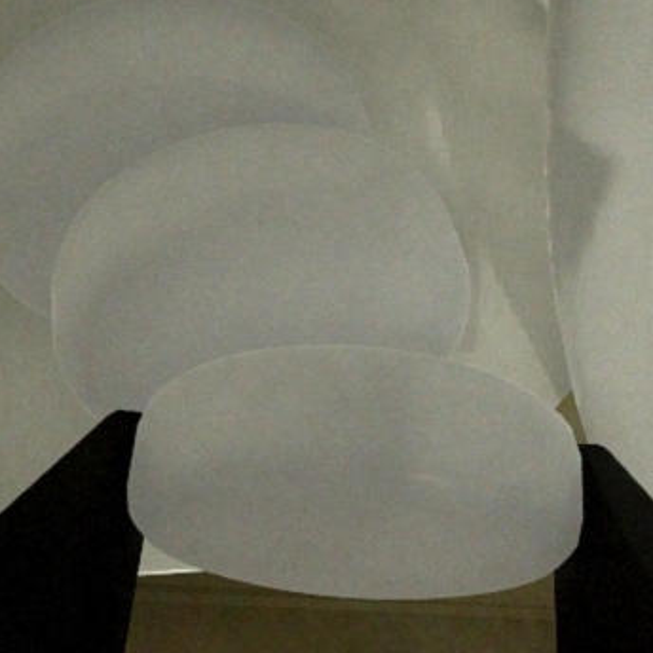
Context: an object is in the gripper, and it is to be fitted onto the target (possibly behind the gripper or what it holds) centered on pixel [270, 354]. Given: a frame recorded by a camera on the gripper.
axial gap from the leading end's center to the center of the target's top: 7.9 mm
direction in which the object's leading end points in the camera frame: [0.06, -0.87, 0.50]
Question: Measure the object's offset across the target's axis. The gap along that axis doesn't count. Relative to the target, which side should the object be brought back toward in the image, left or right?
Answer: Left
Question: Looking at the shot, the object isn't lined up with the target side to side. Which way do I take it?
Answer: Left
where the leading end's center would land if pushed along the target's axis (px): (345, 366)
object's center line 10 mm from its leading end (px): (353, 523)
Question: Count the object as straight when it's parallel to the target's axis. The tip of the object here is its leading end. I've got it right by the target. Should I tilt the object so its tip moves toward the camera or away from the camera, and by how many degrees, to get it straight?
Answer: Tip away from the camera, 12°
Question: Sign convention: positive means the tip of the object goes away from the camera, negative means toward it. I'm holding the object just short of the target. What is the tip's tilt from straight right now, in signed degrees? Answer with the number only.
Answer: -12
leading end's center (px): (359, 426)
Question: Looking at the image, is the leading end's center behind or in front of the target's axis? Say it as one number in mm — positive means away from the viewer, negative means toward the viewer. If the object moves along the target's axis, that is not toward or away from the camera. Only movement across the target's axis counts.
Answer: +4.5
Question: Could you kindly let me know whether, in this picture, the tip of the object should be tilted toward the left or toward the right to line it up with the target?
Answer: The tip should be tilted toward the left.
